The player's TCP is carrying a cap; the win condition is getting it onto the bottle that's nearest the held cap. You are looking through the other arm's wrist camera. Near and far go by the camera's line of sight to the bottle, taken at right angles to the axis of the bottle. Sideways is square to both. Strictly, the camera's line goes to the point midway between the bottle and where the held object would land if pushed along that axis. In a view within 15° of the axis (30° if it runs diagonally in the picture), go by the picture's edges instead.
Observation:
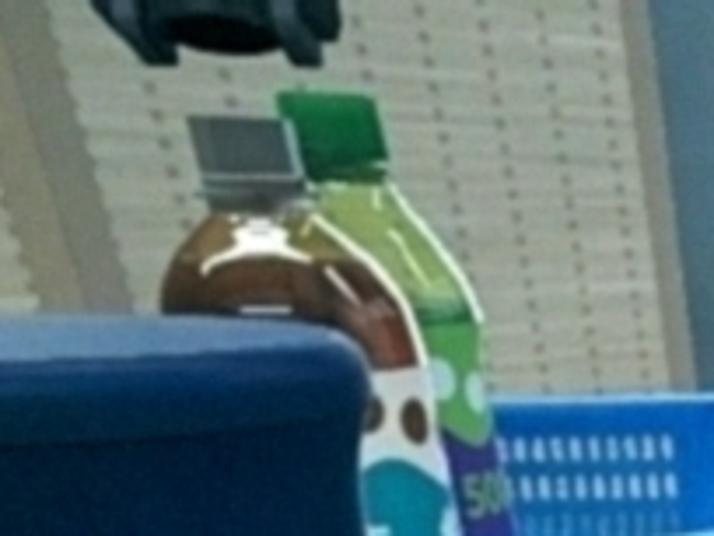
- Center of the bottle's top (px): (239, 118)
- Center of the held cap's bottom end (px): (221, 34)
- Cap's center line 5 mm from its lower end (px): (216, 13)
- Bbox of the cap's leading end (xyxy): [153, 11, 286, 57]
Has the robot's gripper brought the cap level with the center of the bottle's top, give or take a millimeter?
No
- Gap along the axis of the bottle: 18.8 mm
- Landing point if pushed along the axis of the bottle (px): (241, 118)
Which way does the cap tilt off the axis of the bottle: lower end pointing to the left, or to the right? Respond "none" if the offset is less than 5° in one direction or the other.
none
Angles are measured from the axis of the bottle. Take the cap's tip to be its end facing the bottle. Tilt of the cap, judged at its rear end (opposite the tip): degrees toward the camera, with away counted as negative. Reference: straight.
-15°
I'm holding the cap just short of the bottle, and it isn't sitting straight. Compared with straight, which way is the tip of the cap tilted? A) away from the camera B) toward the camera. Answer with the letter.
B
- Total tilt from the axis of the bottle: 15°
